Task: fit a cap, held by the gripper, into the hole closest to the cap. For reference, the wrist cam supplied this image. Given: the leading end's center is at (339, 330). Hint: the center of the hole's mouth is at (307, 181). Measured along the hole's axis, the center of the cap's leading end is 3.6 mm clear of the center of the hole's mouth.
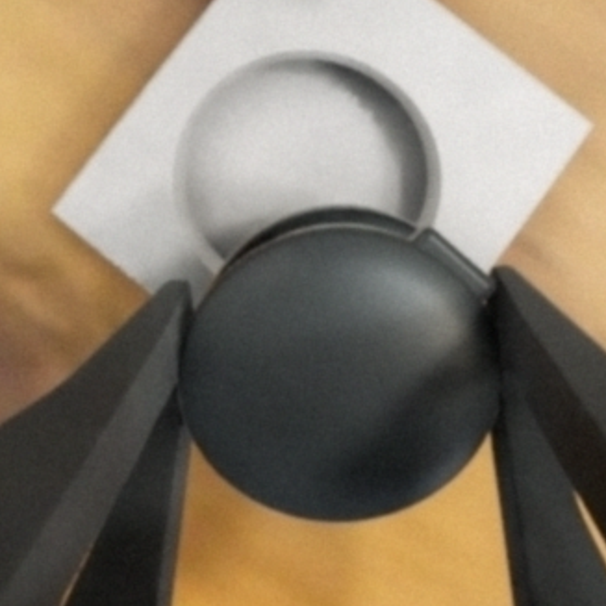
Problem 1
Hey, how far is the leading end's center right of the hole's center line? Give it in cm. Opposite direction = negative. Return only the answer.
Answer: +0.54
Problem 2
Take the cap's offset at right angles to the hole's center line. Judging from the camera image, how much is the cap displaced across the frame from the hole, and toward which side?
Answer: 5.4 mm toward the right
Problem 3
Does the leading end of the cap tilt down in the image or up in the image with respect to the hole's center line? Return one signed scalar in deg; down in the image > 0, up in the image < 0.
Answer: 0
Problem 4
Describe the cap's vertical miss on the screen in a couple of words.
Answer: Too far down
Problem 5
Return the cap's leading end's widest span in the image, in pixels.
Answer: 265 px
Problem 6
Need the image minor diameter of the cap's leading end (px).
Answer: 245 px
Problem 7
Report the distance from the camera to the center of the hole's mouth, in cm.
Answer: 14.0 cm
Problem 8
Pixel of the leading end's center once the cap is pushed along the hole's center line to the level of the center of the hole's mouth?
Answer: (338, 325)
